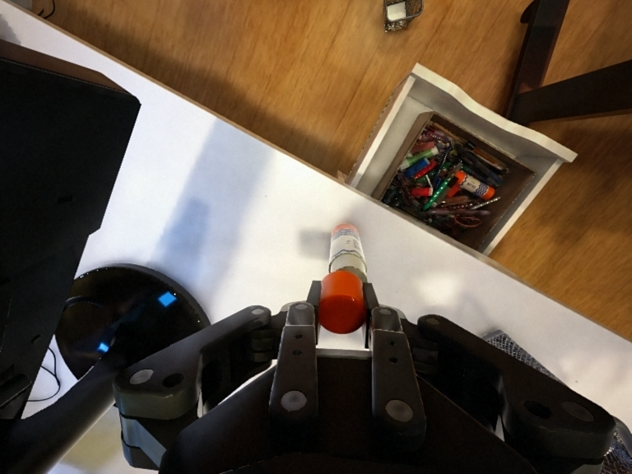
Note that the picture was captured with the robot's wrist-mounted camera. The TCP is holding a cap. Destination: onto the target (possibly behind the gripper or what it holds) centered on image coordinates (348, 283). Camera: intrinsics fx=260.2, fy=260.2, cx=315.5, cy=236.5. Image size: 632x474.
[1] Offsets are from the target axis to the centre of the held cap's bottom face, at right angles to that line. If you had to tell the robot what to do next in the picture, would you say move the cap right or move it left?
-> I'd say move it right.
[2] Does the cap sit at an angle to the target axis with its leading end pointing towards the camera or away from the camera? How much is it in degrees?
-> Towards, 5°
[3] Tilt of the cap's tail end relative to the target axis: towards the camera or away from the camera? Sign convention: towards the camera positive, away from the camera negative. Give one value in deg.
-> -5
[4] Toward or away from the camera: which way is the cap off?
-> Away from the camera
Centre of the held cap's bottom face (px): [341, 289]
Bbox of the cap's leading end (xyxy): [319, 270, 363, 307]
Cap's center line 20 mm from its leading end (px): [341, 310]
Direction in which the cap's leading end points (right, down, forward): [0.10, -0.39, 0.92]
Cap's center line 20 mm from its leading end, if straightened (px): [341, 307]
